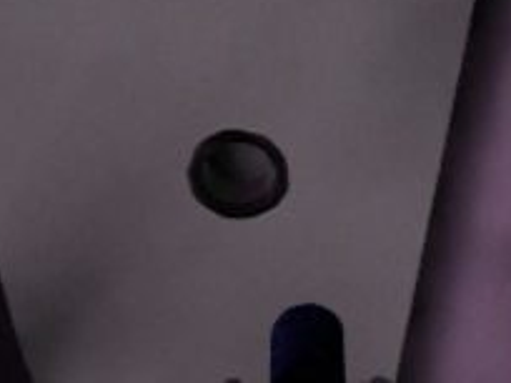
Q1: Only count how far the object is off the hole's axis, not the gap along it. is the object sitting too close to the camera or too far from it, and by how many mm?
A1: too far from the camera, 5 mm
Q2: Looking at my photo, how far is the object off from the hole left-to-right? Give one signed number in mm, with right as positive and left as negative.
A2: +8 mm
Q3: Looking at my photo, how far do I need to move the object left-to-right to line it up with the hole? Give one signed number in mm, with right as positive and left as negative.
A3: -8 mm
